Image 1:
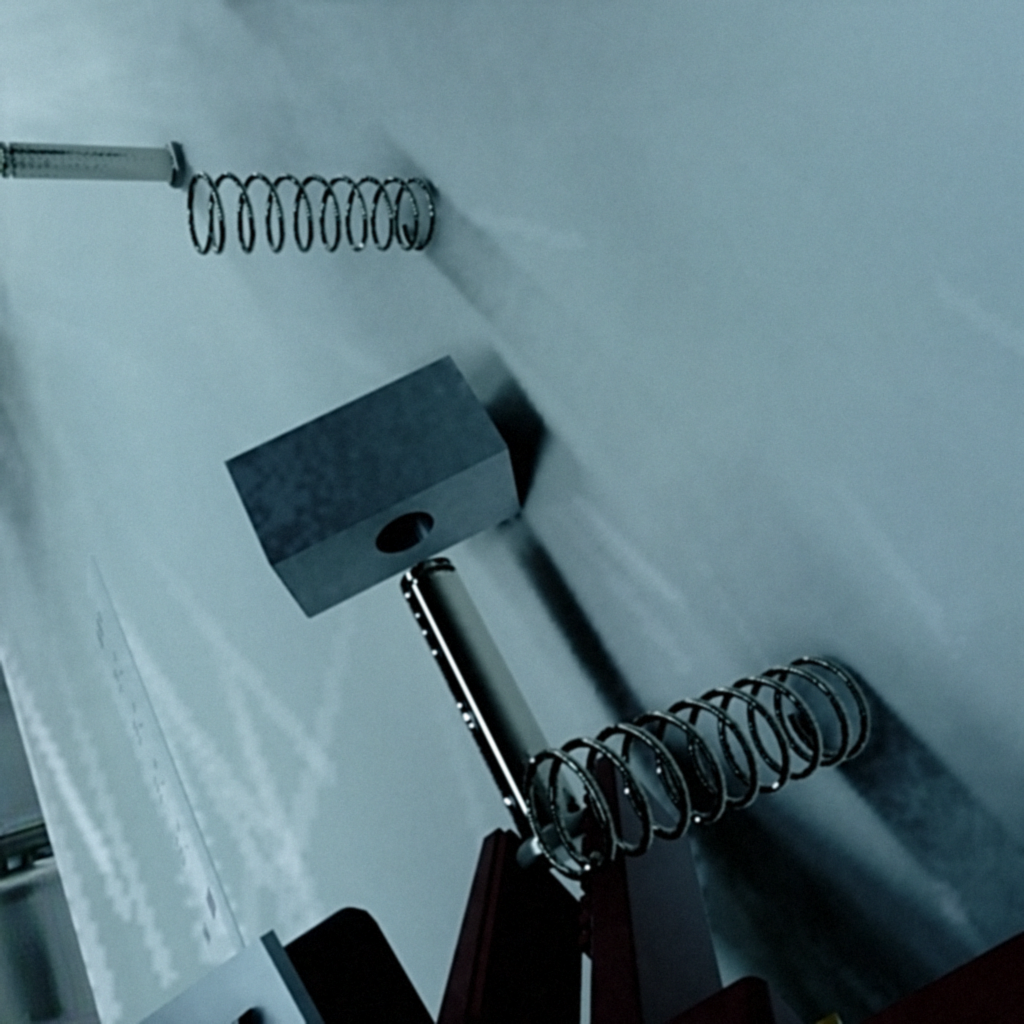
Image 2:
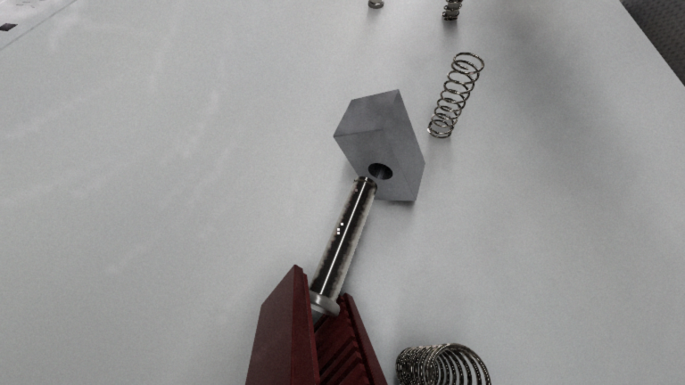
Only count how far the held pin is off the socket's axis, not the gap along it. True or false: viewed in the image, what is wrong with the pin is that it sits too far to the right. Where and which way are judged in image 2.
False

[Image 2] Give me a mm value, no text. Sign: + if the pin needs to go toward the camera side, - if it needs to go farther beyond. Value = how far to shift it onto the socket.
3.1
